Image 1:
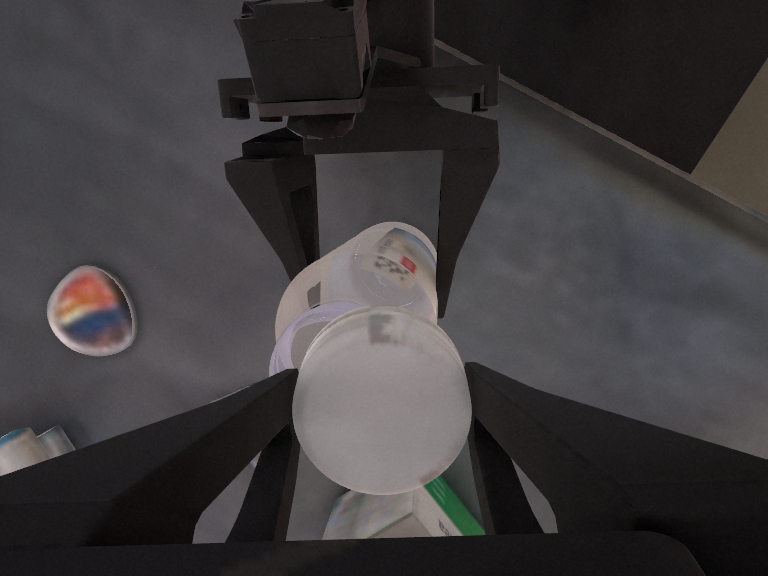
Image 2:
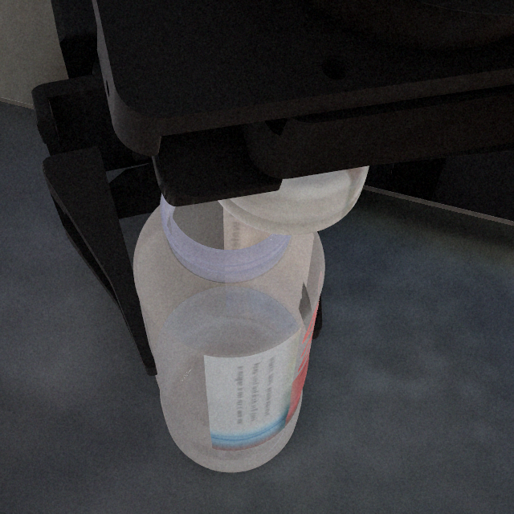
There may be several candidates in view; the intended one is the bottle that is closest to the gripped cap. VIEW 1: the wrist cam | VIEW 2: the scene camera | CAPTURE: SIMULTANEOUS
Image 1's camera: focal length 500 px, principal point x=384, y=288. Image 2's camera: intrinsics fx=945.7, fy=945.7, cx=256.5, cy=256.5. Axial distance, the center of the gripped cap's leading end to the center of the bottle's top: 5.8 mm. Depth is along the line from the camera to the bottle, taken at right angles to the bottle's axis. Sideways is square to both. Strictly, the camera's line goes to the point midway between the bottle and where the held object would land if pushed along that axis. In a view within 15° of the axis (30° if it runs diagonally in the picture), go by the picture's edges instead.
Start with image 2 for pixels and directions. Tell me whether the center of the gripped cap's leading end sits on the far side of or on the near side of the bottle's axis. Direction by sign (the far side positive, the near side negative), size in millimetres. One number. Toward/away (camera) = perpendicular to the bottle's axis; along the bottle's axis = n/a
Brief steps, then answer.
Image 2: leading end at x=283, y=167, bottle at x=228, y=194
Image 1: leading end at x=382, y=382, bottle at x=330, y=378
Let g be the gap along the axis, d the offset away from image 2's camera, and s the offset to the right in image 2
s ≈ 14.1 mm
In image 2 it looks 6.9 mm out along the axis: 0.5 g + 0.87 d - 0.05 s = 6.9
In image 1 it looks -5.5 mm out along the axis: 0.43 g - 0.88 d - 0.23 s = -5.5
Solving: g = 5.8 mm, d = 5.4 mm
Answer: 5.4
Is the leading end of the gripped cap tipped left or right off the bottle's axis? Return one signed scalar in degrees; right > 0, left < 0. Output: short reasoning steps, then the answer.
Leading end at x=283, y=167
10 mm back along its center line: x=289, y=145
If it were straight, that would be at x=285, y=146
The difference has a component of 3.9 px right
At about 4.0 px/mm, that's 3.9 / 4.0 = 1.0 mm
Its rear end leans asin(1.0 / 10) = 6° that way, so its leading end points left
Answer: -6
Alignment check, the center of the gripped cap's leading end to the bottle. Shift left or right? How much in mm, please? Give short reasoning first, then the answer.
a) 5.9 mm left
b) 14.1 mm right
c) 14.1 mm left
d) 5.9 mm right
Leading end at x=283, y=167, bottle at x=228, y=194
Gap along the axis ≈ 5.8 mm
Pushed straight on, it lands at x=282, y=178
Its miss has a component of 53.4 px right
Scale that way ≈ 3.79 px/mm
Offset = 53.4 / 3.79 = 14.1 mm
Answer: c
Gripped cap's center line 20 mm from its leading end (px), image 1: x=381, y=417
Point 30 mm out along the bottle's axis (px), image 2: x=227, y=130
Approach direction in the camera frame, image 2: [-0.02, 0.44, 0.90]
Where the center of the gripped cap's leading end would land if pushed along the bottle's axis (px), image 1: x=385, y=374
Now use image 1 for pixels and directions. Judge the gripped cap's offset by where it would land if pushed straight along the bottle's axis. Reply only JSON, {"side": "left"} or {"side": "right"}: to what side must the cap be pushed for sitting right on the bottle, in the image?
{"side": "left"}
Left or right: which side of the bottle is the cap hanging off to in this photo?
right
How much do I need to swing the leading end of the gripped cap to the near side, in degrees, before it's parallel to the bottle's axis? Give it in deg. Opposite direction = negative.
3
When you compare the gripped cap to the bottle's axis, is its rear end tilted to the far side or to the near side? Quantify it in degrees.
Near side, 3°
